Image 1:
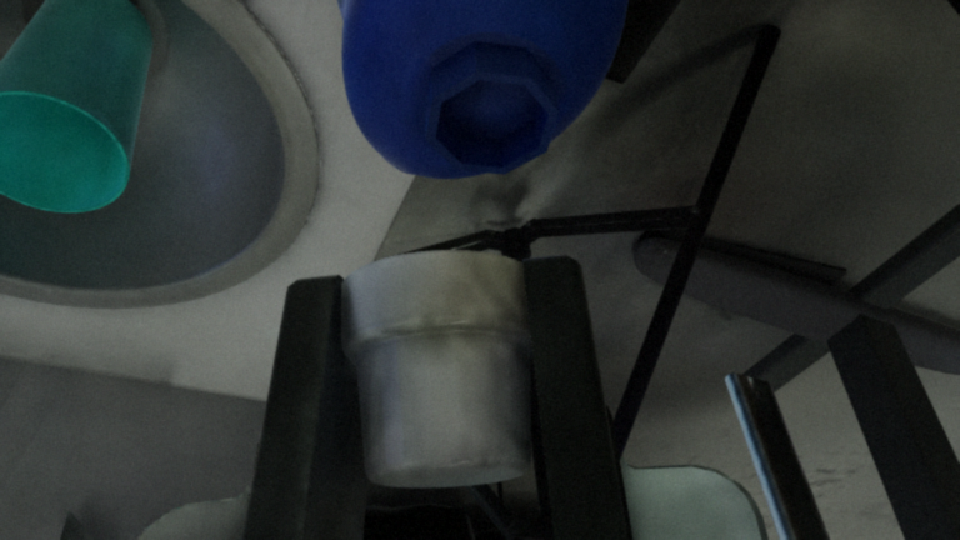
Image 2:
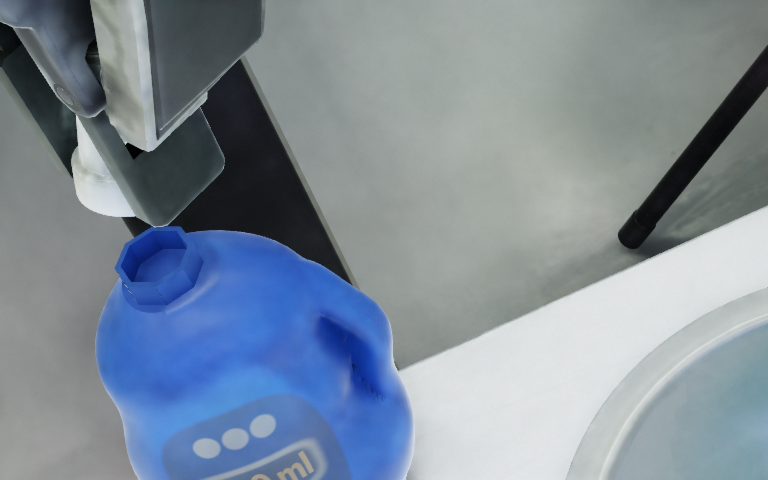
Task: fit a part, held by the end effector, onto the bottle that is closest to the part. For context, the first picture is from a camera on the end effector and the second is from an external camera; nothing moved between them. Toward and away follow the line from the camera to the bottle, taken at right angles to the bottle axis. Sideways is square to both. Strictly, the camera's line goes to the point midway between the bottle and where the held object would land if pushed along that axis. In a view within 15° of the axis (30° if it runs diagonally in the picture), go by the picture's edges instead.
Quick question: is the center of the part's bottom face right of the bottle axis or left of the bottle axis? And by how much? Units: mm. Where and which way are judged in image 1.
8 mm left
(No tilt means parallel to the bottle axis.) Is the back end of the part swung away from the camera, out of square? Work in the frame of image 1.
Yes
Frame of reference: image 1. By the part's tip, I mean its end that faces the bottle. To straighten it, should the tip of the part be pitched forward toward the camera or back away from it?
The tip should be pitched back away from the camera.
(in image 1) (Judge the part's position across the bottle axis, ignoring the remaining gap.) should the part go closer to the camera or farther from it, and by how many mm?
closer to the camera, 2 mm
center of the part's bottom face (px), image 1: [440, 285]
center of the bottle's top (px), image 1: [491, 126]
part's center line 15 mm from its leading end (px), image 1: [445, 404]
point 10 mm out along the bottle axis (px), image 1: [496, 173]
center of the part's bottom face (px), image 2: [133, 186]
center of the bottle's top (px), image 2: [153, 255]
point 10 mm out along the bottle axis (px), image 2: [136, 228]
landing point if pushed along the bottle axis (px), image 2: [180, 265]
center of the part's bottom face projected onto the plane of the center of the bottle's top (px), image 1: [435, 141]
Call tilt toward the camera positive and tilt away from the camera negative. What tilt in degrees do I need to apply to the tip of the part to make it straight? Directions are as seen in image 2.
-5°
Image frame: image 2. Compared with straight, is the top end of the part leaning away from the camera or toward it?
Away
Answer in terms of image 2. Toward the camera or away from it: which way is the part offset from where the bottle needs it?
Toward
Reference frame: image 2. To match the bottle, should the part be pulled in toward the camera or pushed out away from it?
Pushed out
